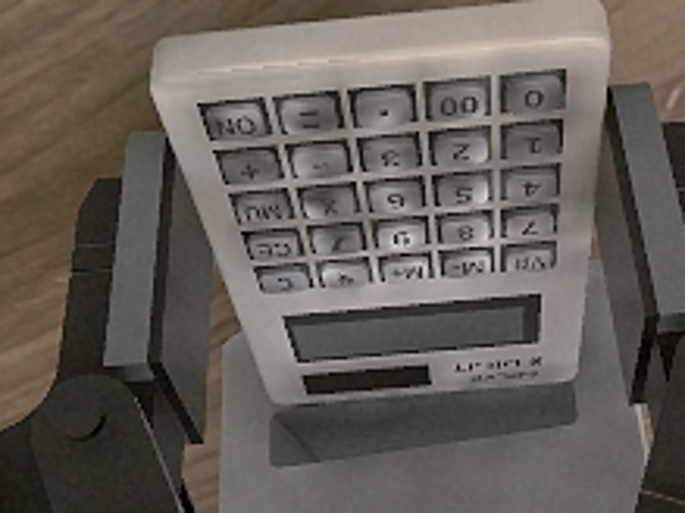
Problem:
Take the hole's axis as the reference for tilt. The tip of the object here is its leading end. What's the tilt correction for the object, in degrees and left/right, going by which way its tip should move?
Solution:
10° right
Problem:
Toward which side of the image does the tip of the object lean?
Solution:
Left
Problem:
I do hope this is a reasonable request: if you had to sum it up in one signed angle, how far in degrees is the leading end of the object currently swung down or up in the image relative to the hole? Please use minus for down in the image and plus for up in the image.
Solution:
-4°
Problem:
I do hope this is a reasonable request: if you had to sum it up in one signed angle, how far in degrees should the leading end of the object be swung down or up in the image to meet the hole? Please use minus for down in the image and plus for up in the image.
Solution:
+4°
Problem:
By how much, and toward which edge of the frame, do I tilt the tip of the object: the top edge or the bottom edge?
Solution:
4° toward the top edge
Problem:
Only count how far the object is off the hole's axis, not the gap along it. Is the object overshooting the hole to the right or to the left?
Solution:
right
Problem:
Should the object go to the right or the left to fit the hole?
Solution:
It should go to the left.
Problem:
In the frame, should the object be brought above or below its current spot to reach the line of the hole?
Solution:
Below
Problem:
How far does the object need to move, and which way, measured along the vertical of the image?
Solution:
4.8 mm toward the bottom
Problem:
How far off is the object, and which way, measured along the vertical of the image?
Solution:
4.8 mm toward the top
